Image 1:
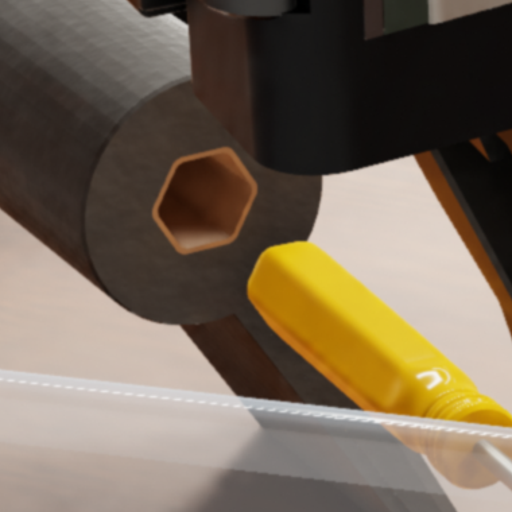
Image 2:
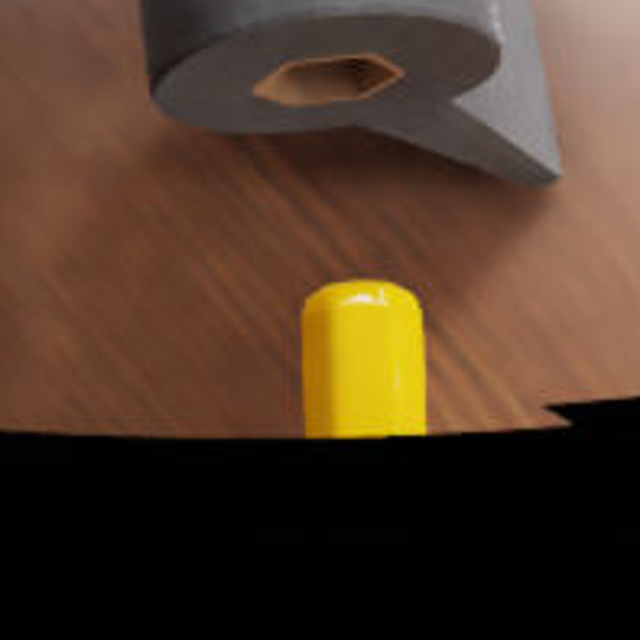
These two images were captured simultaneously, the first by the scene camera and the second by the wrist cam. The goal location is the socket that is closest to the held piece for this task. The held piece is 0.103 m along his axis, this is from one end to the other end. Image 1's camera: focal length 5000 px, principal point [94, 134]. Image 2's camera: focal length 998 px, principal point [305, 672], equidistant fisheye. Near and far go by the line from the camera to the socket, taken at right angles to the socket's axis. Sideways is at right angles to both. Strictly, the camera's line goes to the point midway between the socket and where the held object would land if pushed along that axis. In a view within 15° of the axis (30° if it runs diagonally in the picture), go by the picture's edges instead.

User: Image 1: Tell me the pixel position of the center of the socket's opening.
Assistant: [205, 200]
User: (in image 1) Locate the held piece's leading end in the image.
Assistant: [283, 277]
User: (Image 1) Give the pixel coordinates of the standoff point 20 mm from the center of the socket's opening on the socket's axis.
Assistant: [290, 263]
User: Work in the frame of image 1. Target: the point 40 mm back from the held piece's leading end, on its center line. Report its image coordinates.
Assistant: [431, 405]
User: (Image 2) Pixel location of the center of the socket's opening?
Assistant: [328, 81]
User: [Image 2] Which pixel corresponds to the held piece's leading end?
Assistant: [360, 284]
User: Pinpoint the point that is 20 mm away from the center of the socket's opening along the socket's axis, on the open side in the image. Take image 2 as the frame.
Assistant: [361, 311]
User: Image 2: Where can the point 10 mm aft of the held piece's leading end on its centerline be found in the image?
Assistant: [364, 401]
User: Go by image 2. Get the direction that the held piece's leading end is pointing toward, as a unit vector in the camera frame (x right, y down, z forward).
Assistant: [-0.03, -0.98, -0.20]
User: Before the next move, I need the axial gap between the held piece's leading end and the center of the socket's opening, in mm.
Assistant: 17.4 mm
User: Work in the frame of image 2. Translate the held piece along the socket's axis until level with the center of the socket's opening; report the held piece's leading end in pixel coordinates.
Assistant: [332, 90]
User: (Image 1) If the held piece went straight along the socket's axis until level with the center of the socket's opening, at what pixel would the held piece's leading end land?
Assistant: [209, 222]
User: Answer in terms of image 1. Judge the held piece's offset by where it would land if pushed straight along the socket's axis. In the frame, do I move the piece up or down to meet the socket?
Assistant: up
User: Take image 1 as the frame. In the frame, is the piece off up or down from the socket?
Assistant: down
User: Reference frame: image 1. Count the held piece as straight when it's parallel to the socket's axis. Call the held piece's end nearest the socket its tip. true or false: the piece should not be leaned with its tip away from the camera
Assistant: true
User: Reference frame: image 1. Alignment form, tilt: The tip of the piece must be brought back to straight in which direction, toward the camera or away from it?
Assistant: The tip must be brought back 6.2° toward the camera.
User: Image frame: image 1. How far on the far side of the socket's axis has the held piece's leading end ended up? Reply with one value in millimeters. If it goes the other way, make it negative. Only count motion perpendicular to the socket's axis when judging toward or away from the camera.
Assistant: 2.1
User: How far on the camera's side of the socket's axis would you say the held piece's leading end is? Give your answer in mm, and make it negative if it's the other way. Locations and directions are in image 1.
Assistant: -2.1
